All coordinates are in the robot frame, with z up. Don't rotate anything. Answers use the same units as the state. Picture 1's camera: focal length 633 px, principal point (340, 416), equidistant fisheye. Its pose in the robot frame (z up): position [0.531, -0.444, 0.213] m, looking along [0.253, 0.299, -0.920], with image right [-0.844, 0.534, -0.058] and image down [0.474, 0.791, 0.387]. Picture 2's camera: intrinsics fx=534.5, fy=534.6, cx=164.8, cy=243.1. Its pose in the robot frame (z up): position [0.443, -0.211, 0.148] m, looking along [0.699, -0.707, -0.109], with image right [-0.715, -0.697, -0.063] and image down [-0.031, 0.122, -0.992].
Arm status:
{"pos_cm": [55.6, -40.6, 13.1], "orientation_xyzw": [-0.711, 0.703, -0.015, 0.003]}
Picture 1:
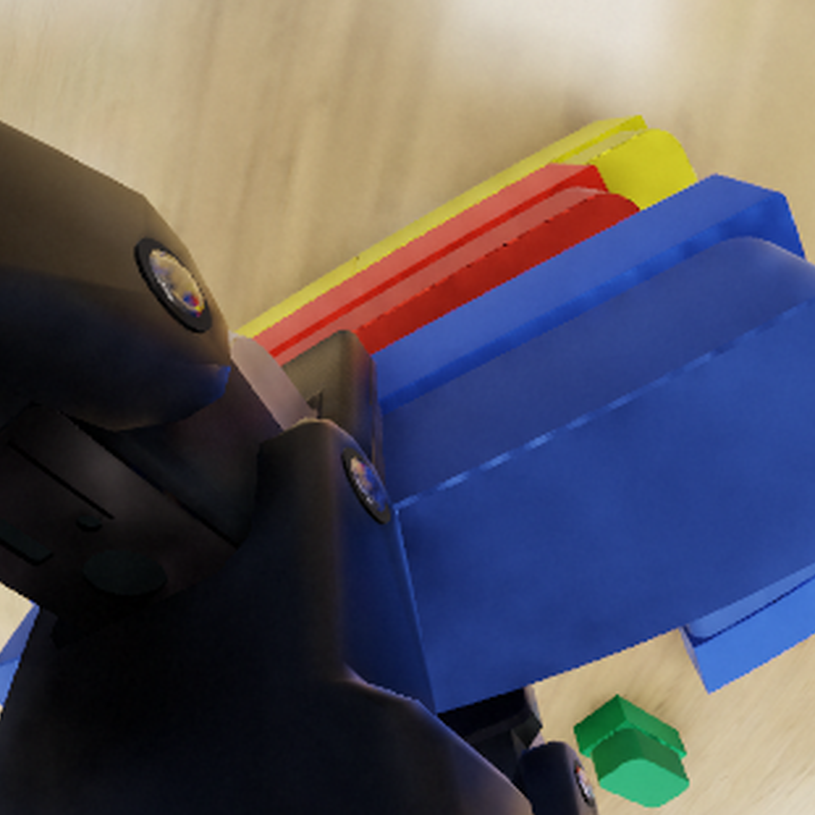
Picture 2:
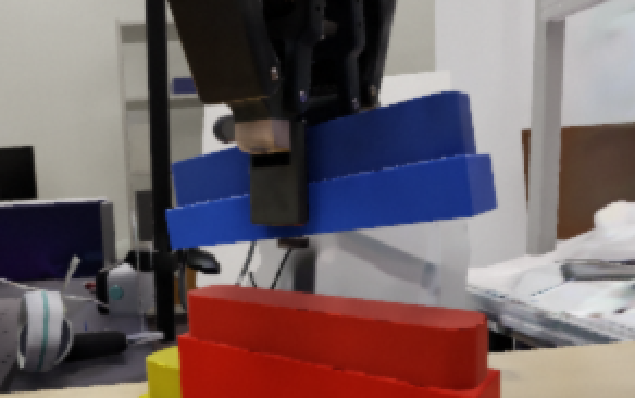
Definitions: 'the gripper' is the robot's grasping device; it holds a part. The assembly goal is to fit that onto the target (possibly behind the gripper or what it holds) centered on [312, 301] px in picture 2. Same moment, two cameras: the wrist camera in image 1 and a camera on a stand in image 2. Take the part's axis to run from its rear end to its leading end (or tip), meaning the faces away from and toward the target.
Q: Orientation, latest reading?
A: [-0.711, 0.703, -0.015, 0.003]
